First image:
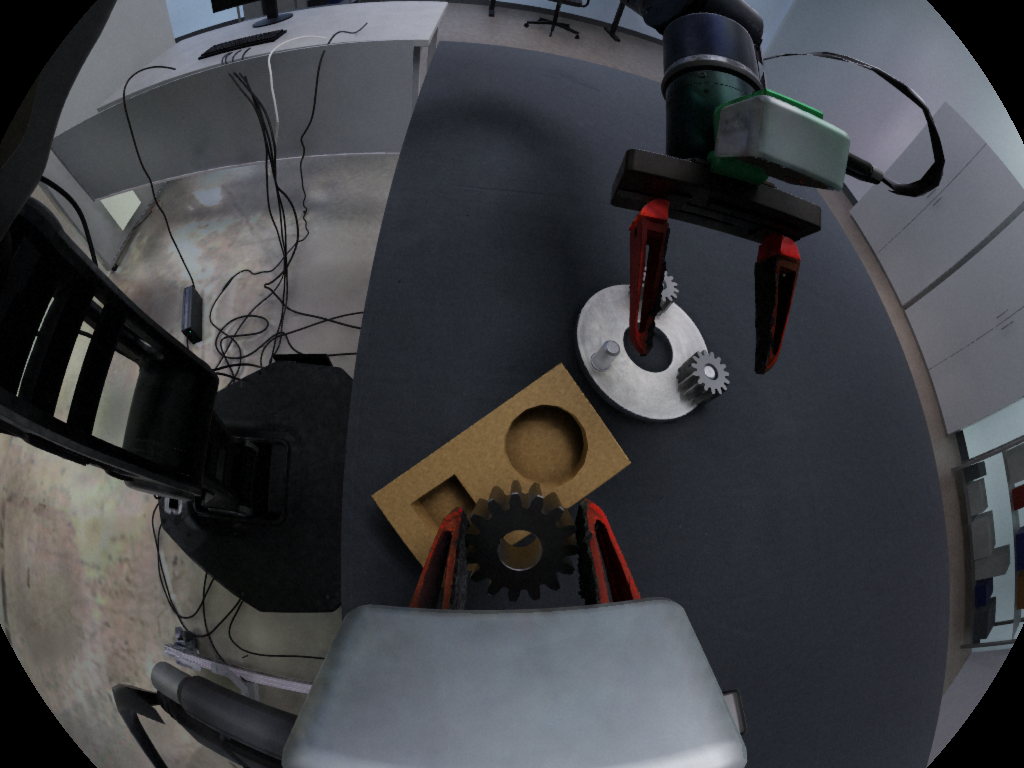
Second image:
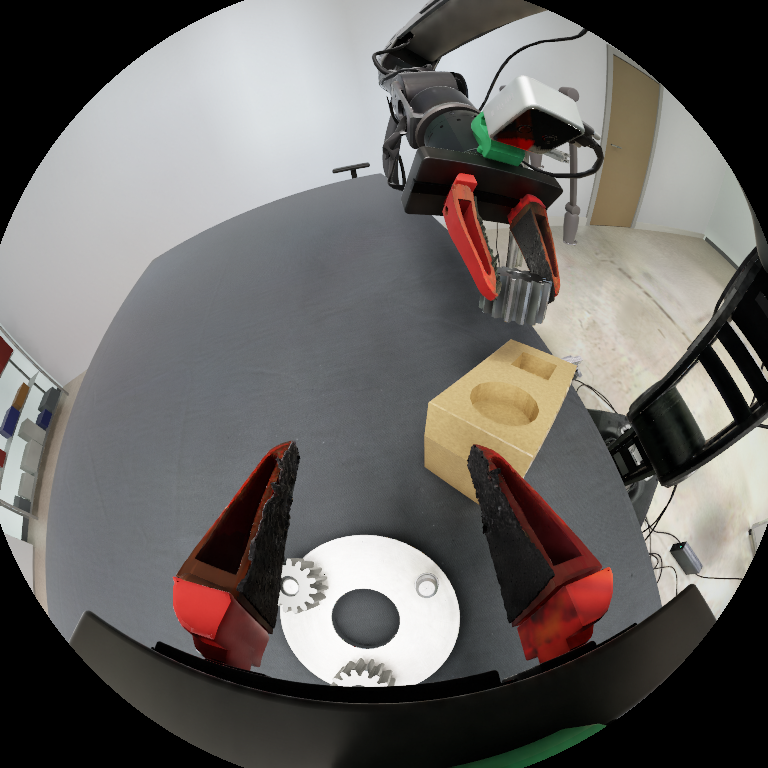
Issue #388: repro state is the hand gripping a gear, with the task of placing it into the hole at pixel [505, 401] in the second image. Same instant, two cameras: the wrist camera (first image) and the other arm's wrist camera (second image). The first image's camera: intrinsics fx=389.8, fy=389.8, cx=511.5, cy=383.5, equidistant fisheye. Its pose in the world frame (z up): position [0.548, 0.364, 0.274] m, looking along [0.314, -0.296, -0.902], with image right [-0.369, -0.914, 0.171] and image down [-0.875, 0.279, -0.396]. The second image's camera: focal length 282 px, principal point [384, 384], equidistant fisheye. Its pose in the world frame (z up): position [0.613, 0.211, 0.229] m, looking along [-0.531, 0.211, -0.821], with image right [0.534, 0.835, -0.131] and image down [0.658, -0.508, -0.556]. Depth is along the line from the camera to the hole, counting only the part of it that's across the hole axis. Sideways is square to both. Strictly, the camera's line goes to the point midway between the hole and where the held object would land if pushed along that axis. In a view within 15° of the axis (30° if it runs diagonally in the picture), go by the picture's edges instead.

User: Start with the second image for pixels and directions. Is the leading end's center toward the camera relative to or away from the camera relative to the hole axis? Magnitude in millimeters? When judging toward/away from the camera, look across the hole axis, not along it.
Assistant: 32 mm away

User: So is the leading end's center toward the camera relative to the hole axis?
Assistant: no
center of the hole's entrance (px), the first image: [546, 446]
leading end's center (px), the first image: [520, 529]
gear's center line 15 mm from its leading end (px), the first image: [519, 541]
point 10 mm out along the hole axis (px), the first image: [547, 448]
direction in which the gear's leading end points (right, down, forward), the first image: [0.02, 0.07, 1.00]
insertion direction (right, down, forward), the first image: [0.03, 0.06, 1.00]
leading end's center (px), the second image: [511, 312]
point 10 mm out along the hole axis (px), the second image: [509, 387]
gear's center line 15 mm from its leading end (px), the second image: [515, 289]
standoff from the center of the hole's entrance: 45 mm
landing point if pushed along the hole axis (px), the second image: [498, 373]
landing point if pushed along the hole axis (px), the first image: [520, 503]
